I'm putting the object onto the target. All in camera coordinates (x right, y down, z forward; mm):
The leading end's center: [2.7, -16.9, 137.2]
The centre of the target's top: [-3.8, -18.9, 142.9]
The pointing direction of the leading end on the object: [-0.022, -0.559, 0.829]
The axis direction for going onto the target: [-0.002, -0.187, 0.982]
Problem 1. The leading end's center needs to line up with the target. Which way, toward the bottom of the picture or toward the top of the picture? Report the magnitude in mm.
up, 0.9 mm

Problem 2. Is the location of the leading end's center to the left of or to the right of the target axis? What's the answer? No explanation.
right

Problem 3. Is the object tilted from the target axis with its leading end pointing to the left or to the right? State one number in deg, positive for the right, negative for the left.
-1.1

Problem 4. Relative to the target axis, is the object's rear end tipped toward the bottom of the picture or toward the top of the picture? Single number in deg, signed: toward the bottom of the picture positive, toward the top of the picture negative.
23.2
